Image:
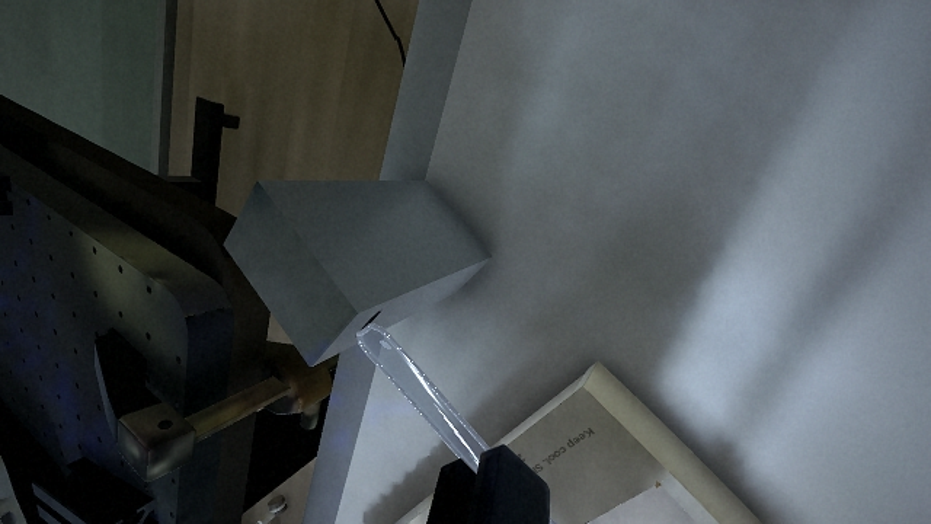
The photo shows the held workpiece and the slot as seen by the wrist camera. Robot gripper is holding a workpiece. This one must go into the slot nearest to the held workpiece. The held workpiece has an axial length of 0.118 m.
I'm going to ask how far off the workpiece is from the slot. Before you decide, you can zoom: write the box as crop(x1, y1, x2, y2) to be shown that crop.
crop(310, 290, 500, 480)
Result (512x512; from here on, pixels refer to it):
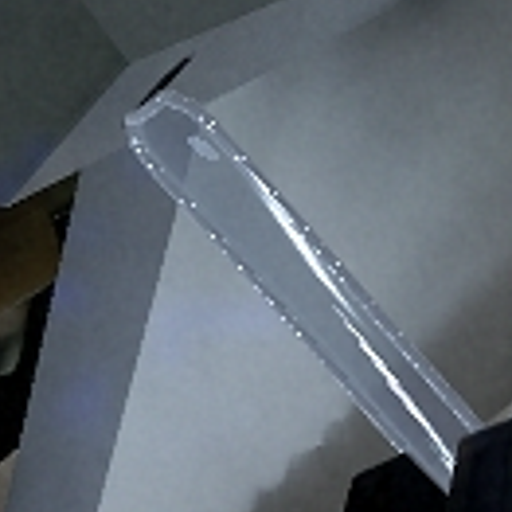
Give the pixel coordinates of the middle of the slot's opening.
[156, 91]
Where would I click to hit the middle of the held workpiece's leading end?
[141, 104]
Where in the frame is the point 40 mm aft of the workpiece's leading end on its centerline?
[400, 393]
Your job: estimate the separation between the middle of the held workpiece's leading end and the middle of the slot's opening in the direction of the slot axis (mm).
1.4 mm
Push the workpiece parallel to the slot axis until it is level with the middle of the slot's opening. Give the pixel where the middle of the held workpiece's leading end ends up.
[132, 93]
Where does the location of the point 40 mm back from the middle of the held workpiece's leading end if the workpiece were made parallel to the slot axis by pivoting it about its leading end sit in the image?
[404, 452]
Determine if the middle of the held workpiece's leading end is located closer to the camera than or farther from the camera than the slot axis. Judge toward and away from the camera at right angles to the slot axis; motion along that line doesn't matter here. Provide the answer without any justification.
Closer
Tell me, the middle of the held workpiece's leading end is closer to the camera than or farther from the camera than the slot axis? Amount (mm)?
Closer, 5.9 mm
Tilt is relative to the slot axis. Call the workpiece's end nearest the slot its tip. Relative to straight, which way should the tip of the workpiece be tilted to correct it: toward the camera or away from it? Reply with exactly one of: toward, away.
away
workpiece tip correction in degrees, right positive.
4
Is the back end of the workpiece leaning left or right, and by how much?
Right, 4°
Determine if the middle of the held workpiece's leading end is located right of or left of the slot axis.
Left
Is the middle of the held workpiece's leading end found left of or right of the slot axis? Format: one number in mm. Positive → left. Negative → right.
1.9
